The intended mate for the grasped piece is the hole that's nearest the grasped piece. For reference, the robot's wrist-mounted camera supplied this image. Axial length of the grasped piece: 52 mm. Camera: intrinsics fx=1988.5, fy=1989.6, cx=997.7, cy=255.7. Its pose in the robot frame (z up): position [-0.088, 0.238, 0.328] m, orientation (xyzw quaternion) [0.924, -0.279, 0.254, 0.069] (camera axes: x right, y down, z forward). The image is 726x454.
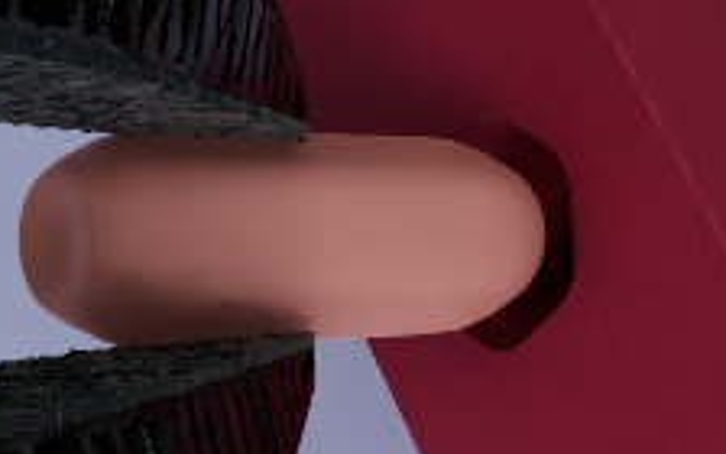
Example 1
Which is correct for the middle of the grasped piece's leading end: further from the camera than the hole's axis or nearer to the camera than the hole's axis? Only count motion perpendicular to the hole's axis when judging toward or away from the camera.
Nearer
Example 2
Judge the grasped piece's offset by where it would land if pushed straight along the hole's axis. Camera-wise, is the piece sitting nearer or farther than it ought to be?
nearer
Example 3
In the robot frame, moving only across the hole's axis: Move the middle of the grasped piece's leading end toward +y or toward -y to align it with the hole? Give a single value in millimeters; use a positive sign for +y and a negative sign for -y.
1
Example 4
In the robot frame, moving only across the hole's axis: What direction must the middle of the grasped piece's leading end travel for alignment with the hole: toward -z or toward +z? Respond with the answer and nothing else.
-z
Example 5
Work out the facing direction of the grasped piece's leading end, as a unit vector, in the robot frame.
[0.77, -0.47, -0.42]
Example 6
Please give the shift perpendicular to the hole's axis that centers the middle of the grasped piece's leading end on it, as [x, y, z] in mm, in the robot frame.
[-1.4, 1.0, -3.5]
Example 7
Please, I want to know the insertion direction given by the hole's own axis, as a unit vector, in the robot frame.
[0.76, -0.48, -0.44]
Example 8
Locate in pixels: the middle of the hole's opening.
(494, 233)
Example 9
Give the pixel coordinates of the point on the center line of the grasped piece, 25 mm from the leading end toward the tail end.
(314, 236)
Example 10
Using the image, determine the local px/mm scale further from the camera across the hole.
6.2
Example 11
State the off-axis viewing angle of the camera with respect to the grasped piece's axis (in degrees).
48
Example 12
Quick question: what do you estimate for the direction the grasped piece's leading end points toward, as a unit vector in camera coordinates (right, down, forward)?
[0.57, -0.02, 0.82]
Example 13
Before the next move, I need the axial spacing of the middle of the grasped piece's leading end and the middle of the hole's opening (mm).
2
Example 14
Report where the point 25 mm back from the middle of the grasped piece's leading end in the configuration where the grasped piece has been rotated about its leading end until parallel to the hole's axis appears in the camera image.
(317, 233)
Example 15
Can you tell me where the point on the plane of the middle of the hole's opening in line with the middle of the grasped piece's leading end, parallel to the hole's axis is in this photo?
(518, 233)
